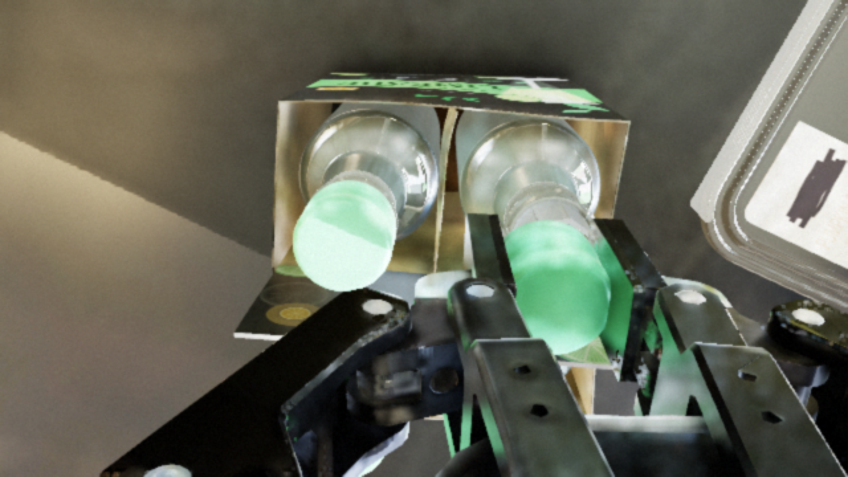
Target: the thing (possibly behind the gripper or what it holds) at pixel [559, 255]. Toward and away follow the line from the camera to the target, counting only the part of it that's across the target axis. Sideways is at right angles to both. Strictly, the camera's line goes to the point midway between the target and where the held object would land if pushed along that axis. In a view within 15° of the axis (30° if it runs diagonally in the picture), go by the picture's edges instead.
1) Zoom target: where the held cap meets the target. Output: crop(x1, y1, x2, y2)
crop(410, 120, 660, 370)
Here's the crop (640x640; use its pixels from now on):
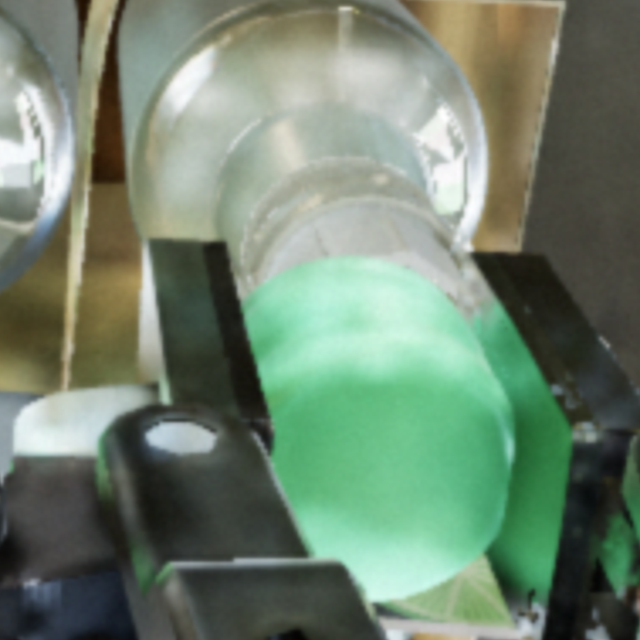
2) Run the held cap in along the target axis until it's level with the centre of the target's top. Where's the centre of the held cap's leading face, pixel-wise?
[322, 333]
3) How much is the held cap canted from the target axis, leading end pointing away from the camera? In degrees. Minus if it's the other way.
-6
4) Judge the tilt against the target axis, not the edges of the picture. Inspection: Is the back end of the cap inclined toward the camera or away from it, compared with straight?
The back end is inclined 6° away from the camera.
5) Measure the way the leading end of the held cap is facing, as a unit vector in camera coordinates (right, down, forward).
[-0.02, -0.42, 0.91]
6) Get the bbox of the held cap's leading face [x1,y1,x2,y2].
[202, 254, 474, 498]
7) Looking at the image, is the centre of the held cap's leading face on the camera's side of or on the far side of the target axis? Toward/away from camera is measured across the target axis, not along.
camera's side
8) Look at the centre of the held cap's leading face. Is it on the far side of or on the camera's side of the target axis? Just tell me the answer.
camera's side
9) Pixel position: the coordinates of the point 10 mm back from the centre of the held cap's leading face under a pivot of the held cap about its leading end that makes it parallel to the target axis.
[353, 422]
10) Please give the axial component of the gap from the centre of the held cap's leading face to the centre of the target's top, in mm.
13
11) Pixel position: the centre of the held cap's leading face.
[338, 380]
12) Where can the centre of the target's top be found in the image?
[383, 347]
